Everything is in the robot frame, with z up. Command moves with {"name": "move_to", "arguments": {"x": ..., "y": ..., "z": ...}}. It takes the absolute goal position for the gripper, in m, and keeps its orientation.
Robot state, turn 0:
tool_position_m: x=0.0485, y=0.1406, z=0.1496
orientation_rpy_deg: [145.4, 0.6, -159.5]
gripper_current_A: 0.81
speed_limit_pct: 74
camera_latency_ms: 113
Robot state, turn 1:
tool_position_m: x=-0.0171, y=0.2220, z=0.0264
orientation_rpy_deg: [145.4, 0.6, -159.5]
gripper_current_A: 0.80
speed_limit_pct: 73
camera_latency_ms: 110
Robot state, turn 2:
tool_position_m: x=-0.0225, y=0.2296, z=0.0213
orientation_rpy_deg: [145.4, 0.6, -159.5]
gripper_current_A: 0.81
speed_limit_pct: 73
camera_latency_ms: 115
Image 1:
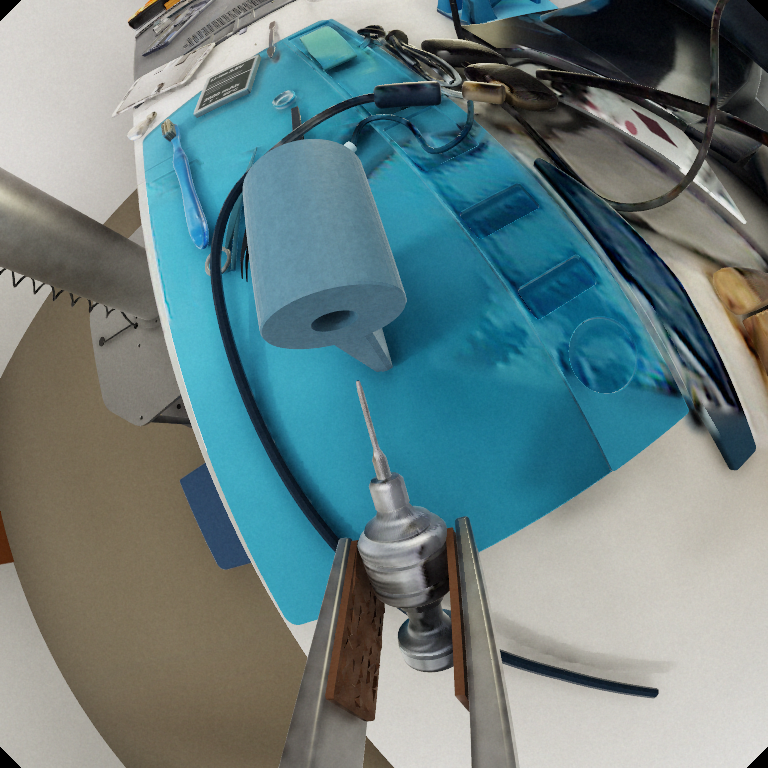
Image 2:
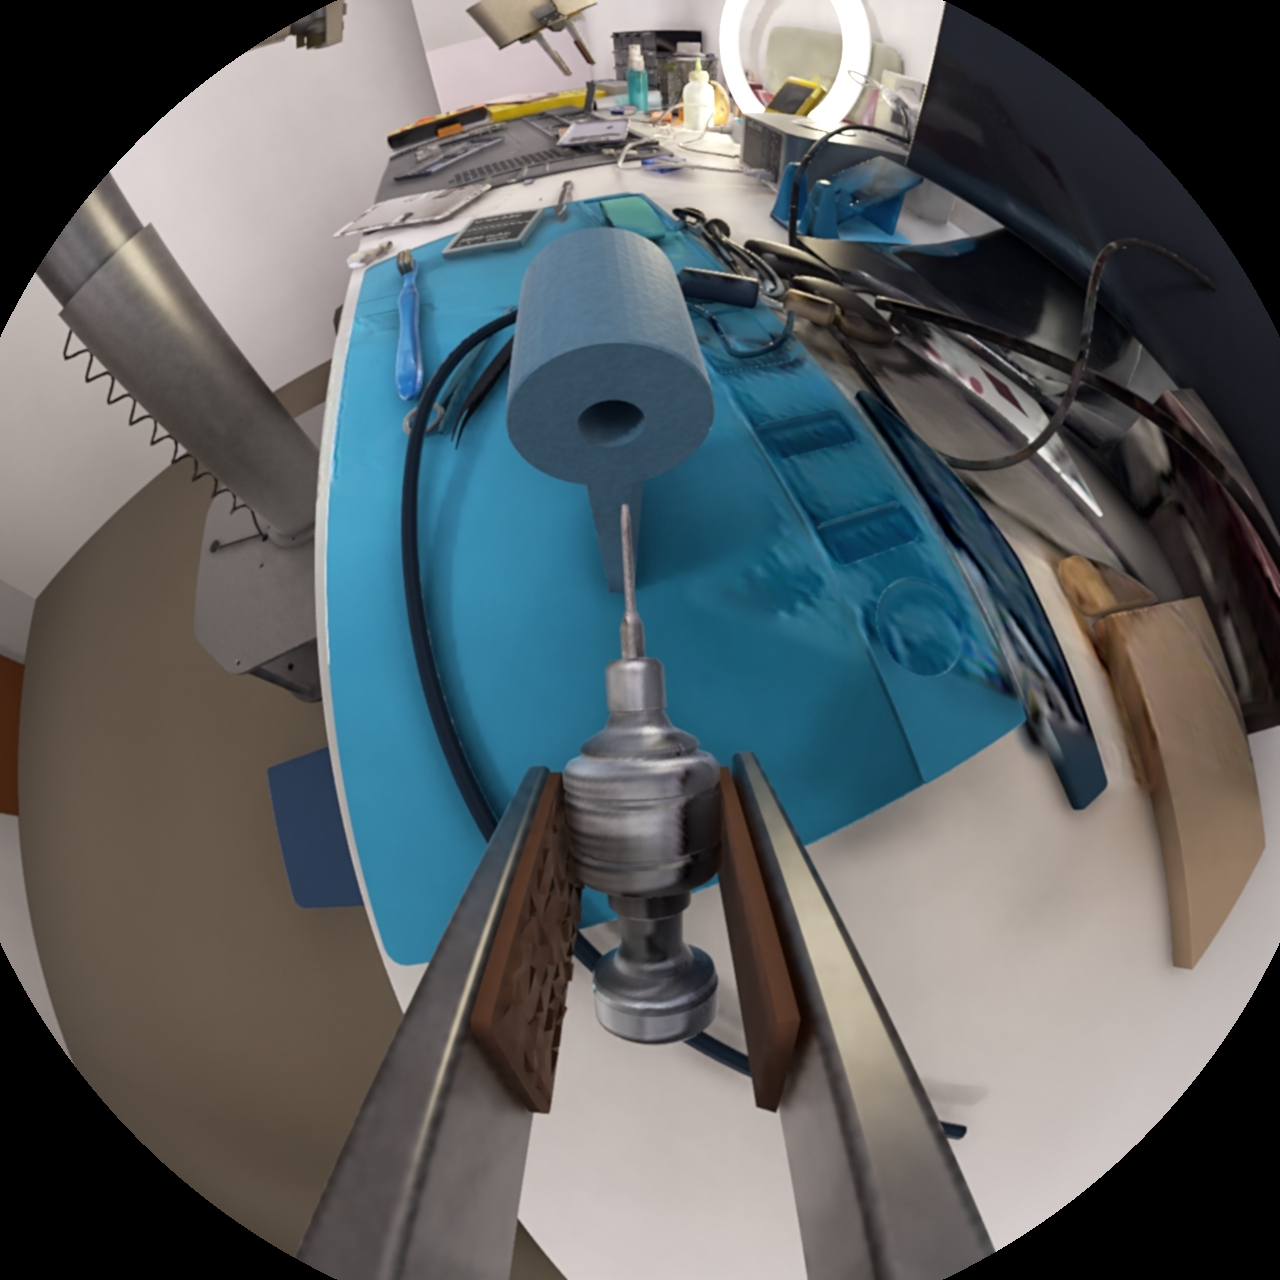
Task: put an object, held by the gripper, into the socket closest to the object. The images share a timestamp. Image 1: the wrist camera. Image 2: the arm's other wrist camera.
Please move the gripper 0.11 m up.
{"name": "move_to", "arguments": {"x": -0.0225, "y": 0.2296, "z": 0.1313}}

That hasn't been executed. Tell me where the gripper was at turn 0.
x=0.0485, y=0.1406, z=0.1496

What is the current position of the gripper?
x=-0.0225, y=0.2296, z=0.0213
